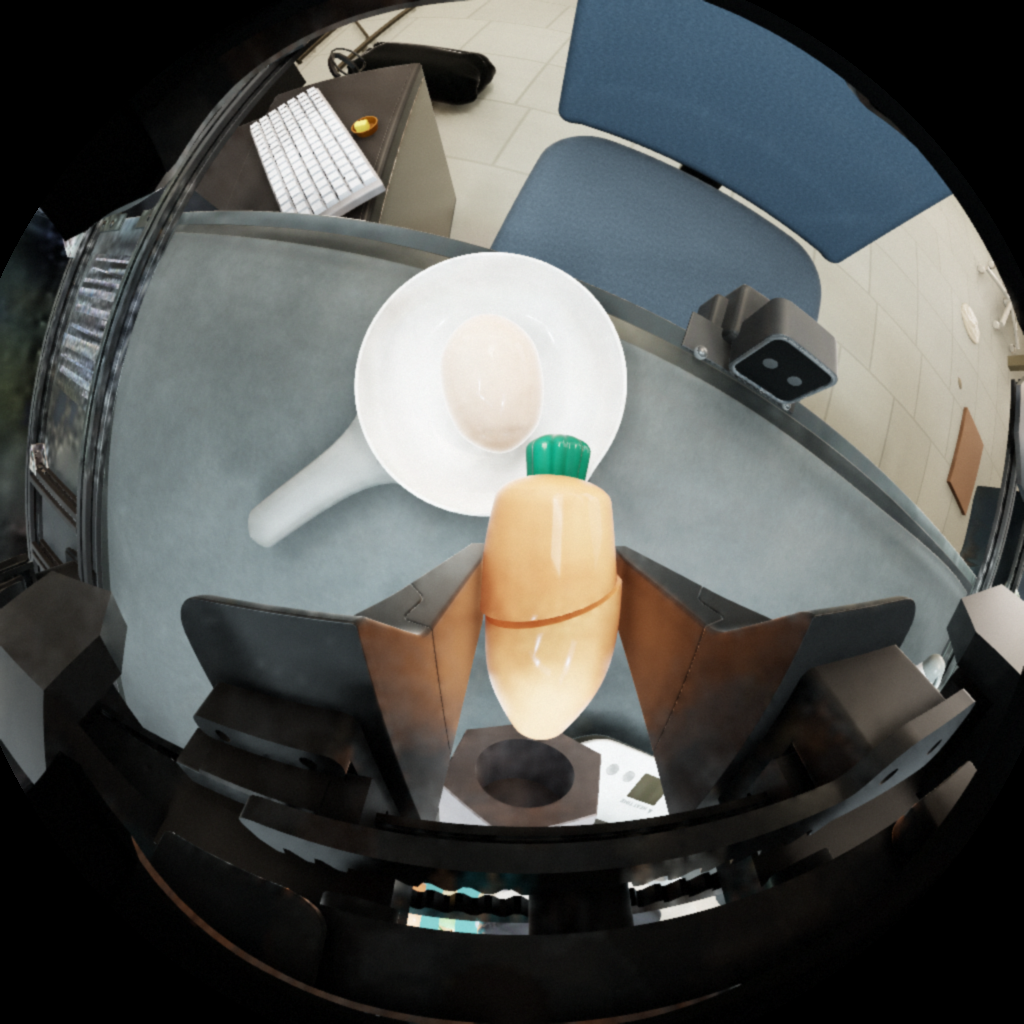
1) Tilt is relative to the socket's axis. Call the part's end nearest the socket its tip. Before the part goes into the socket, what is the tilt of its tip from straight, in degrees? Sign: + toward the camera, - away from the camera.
+12°

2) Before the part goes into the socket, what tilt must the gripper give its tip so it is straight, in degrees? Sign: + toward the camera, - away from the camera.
-12°

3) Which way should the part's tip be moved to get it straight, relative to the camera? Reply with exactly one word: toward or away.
away

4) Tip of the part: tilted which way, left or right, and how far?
2° to the right

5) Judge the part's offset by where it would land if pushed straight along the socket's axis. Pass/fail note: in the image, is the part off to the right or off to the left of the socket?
Off to the right

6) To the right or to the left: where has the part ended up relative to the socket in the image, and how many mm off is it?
To the right, 2.3 mm

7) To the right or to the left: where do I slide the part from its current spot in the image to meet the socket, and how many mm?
To the left, 2.3 mm

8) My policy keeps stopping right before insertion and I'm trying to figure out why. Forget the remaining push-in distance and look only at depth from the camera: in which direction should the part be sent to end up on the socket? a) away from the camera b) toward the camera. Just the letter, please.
a

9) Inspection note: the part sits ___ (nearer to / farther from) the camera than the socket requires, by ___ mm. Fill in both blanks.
Nearer to, 17.2 mm
